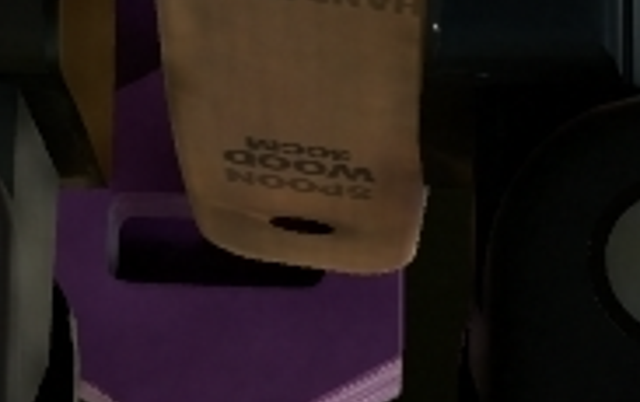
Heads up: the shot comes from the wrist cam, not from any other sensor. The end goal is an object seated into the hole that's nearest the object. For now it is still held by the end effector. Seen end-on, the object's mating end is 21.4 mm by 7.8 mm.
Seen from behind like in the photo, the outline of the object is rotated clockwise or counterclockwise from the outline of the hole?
clockwise
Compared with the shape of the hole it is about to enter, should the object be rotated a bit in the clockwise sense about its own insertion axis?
No
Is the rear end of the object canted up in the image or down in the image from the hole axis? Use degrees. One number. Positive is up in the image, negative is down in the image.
0
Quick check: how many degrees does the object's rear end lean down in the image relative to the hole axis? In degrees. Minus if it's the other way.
0
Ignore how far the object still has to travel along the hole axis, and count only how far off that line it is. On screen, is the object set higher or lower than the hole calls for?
lower
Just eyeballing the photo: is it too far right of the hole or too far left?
It's too far right.
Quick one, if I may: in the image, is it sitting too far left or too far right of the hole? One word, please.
right
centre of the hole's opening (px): [215, 240]
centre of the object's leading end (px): [309, 232]
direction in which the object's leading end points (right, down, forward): [0.10, 0.39, 0.91]
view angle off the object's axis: 12 degrees
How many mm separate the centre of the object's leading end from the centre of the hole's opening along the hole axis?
Unclear from nearly end-on: about 8 to 37 mm. A look from the side would settle it.
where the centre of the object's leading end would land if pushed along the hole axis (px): [312, 261]
